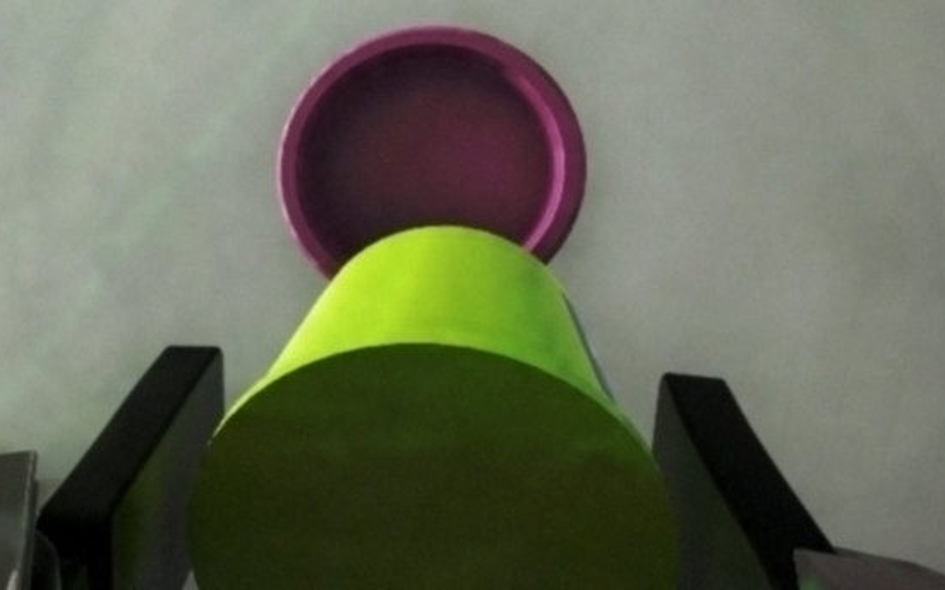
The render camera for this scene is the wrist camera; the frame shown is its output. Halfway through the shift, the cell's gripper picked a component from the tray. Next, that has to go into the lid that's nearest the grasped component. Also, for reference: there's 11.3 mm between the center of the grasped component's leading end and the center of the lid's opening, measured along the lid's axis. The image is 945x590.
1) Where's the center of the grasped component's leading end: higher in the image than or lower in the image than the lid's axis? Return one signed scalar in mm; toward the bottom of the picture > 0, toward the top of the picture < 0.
27
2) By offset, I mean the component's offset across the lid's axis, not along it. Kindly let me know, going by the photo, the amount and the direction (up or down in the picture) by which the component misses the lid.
Down, 27 mm
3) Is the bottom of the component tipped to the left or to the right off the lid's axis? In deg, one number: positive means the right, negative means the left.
-3.8
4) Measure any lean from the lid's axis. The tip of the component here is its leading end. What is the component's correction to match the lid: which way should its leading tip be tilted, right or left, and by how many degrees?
Right, 3.8 degrees
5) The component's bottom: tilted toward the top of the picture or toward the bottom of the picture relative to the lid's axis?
up
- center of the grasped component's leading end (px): (444, 336)
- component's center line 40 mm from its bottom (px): (442, 508)
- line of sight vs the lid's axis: 9.2 degrees
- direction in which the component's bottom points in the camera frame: [0.12, -0.27, 0.95]
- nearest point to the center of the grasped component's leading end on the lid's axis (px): (417, 157)
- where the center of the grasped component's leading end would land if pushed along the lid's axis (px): (450, 332)
